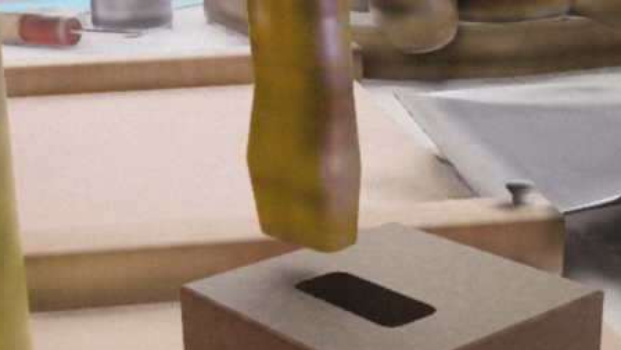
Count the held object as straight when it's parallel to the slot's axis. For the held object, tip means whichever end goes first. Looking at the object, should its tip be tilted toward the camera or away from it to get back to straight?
toward

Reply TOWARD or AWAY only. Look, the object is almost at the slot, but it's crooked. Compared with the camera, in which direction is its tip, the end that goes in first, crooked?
AWAY

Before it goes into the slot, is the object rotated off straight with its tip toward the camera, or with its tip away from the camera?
It's rotated with its tip away from the camera.

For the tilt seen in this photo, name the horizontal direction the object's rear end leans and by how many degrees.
Left, 3°

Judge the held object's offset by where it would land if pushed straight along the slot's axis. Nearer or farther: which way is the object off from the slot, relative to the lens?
Farther

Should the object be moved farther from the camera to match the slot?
No

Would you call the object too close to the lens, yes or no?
No

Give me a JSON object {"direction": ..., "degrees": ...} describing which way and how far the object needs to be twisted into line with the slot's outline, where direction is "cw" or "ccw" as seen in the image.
{"direction": "cw", "degrees": 7}

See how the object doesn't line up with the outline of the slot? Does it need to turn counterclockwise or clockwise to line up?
clockwise

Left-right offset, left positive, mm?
11.3 mm

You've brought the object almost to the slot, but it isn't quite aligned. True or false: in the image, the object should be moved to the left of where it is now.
False
